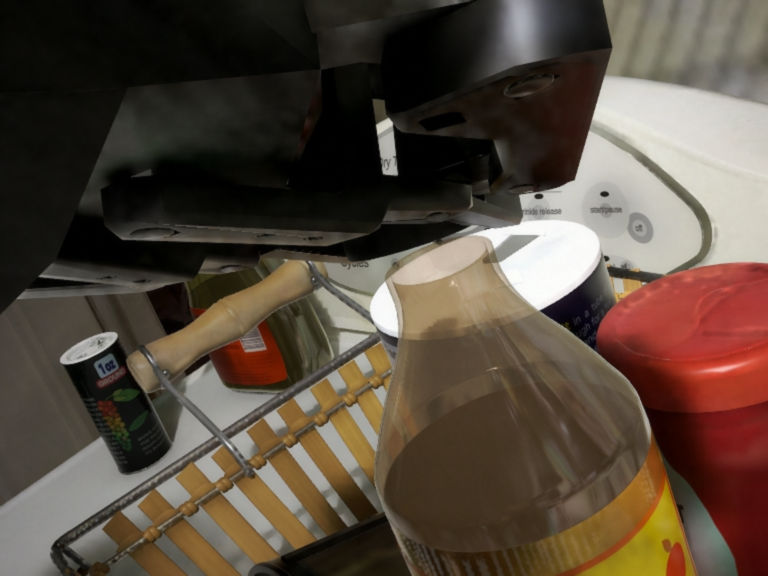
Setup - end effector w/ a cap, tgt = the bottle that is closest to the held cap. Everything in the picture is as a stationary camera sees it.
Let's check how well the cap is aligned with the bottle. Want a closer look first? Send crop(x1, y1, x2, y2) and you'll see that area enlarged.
crop(310, 170, 560, 420)
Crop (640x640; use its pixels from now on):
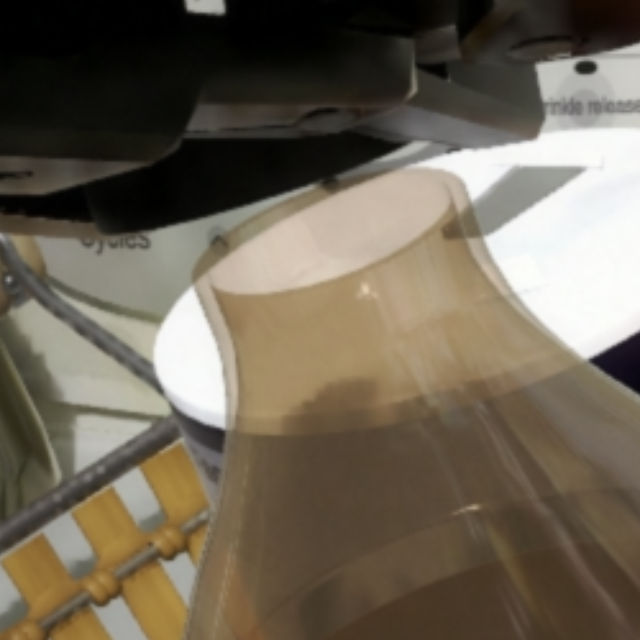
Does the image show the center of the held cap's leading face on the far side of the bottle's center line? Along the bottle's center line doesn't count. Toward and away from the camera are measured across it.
No
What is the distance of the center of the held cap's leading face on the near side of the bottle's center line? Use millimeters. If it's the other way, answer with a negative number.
10.4
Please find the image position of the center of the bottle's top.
[326, 230]
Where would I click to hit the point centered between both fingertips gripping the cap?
[307, 89]
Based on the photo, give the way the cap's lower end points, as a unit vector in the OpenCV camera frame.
[0.31, 0.94, 0.15]
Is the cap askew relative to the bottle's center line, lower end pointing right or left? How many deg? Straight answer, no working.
Left, 2°
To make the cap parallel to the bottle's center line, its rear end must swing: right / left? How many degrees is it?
Left, 2°
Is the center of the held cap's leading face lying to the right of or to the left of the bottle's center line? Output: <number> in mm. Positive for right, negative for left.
-3.5
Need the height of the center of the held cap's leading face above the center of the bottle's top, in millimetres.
10.0 mm
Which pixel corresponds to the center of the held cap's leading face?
[266, 179]
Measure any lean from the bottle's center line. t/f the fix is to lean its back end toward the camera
true
